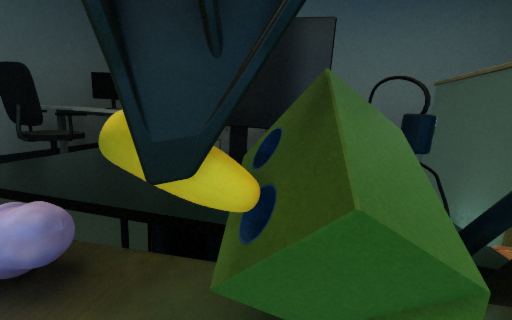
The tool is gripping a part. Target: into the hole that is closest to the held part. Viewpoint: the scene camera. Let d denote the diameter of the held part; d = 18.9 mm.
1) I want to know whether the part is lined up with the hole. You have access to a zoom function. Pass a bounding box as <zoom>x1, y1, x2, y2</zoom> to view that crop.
<zoom>60, 50, 320, 310</zoom>
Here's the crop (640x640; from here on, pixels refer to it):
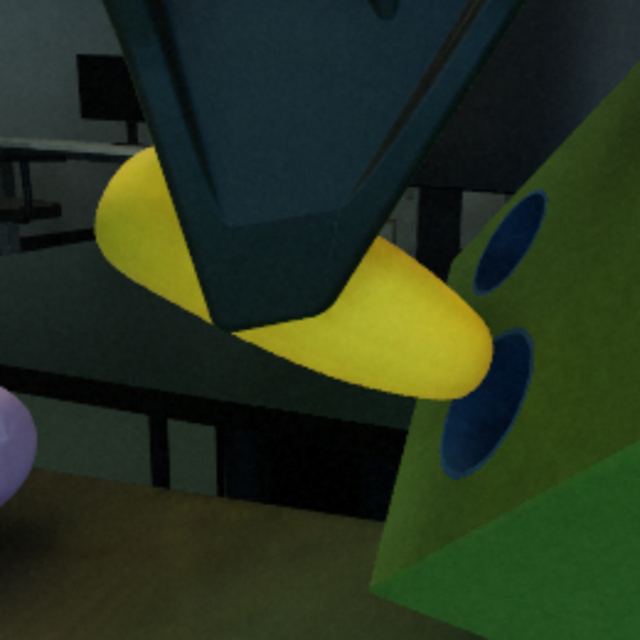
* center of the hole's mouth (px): [484, 399]
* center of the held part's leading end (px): [485, 370]
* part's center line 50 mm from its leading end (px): [116, 190]
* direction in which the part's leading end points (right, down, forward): [0.87, 0.46, 0.20]
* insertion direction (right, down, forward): [0.81, 0.50, 0.30]
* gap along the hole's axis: 2 mm
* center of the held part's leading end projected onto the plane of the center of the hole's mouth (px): [494, 375]
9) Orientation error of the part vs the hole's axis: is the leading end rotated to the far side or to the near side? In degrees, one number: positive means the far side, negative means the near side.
-7
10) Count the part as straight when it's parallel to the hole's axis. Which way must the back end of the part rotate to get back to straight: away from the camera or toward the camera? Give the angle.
Toward the camera, 7°
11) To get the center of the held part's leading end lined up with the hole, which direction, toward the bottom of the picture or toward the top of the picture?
down
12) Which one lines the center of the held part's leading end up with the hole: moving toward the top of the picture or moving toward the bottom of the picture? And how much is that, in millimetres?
down, 3 mm
